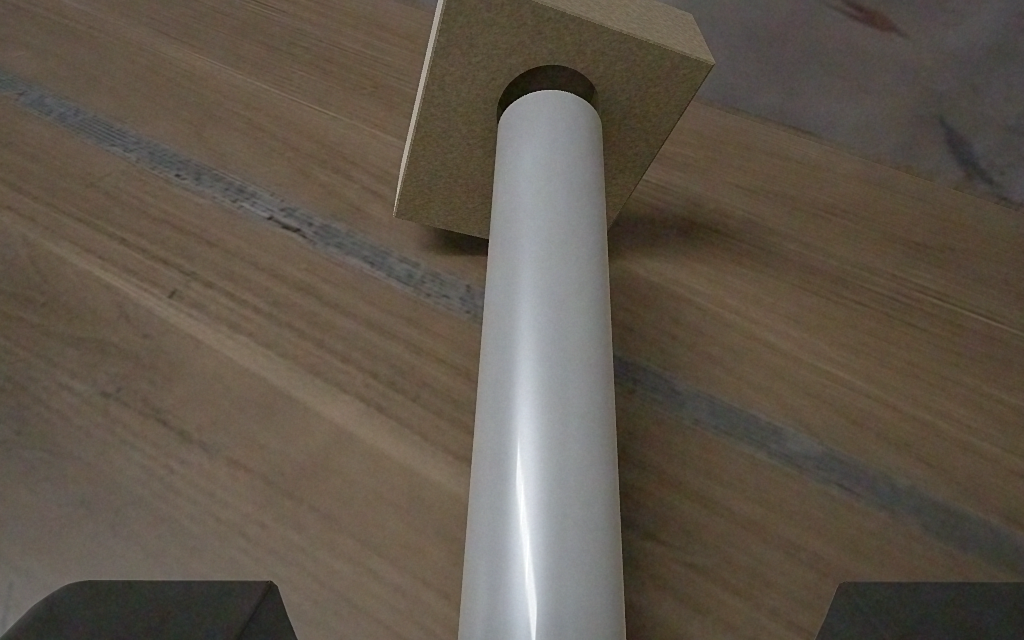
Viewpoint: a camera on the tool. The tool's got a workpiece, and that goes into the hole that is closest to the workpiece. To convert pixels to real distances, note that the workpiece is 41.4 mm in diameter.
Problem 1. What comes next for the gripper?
Swing the workpiece's back end 5° to the right and 8° toward the viewer, pivoting on its leading end. Then push it straight in.
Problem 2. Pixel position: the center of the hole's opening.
(548, 115)
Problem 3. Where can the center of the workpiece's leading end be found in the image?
(549, 130)
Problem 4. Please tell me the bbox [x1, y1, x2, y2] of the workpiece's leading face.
[498, 87, 601, 167]
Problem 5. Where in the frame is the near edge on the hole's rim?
(542, 65)
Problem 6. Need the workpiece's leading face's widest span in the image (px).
103 px
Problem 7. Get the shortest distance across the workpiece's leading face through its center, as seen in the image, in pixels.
80 px
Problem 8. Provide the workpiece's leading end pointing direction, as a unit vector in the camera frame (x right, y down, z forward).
[0.04, -0.88, 0.48]
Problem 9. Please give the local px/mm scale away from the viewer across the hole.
2.2
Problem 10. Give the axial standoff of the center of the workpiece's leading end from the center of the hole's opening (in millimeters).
11 mm
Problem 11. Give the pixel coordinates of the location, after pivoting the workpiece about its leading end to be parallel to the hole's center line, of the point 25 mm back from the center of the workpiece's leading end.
(554, 169)
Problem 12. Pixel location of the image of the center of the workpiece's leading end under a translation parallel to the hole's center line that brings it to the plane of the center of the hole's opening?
(547, 114)
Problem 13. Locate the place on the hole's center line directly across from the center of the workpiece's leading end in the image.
(550, 131)
